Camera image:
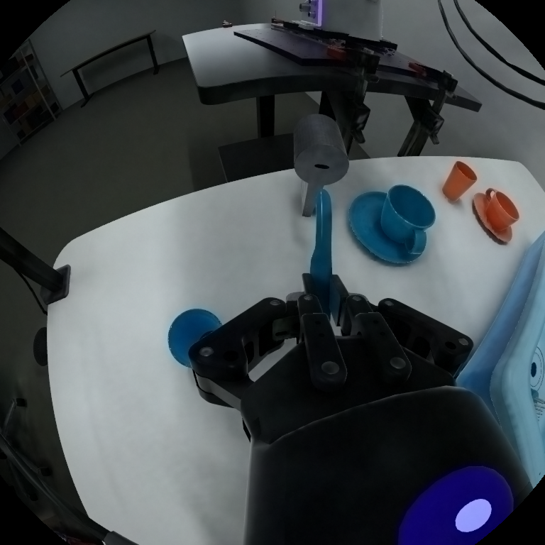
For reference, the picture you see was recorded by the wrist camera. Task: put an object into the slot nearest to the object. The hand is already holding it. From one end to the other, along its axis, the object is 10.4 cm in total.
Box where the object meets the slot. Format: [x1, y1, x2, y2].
[240, 120, 370, 250]
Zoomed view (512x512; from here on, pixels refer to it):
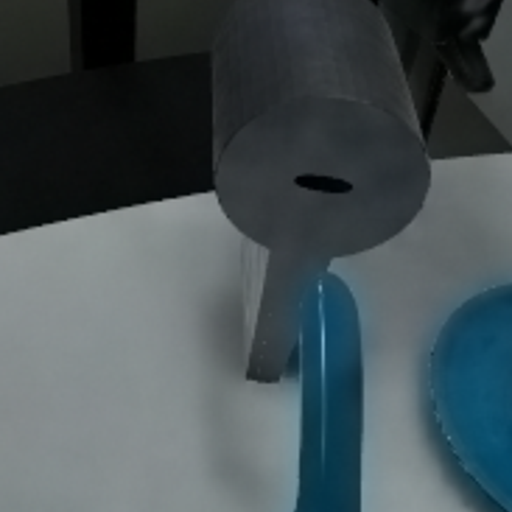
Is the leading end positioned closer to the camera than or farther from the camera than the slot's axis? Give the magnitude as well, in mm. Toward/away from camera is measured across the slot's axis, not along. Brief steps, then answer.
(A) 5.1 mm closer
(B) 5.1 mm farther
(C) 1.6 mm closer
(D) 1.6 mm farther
Leading end at (328, 274), slot at (323, 183)
Gap along the axis ≈ 33.7 mm
Pushed straight in, it lands at (314, 166)
Its miss has a component of 17.8 px closer to the camera
Scale that way ≈ 3.46 px/mm
Offset = 17.8 / 3.46 = 5.1 mm
Answer: A
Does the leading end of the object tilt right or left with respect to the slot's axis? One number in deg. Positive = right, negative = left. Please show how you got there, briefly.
Leading end at (328, 274)
30 mm back along its center line: (329, 424)
If it were straight, that would be at (341, 396)
The difference has a component of 14.8 px left
At about 5.54 px/mm, that's 14.8 / 5.54 = 2.7 mm
Its back end leans asin(2.7 / 30) = 5° that way, so its leading end points right
Answer: +5
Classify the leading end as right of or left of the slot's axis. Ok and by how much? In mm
Left, 1.4 mm
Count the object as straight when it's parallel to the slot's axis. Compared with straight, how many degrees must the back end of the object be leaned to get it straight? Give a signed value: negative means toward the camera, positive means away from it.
-22°
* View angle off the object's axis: 68°
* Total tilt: 23°
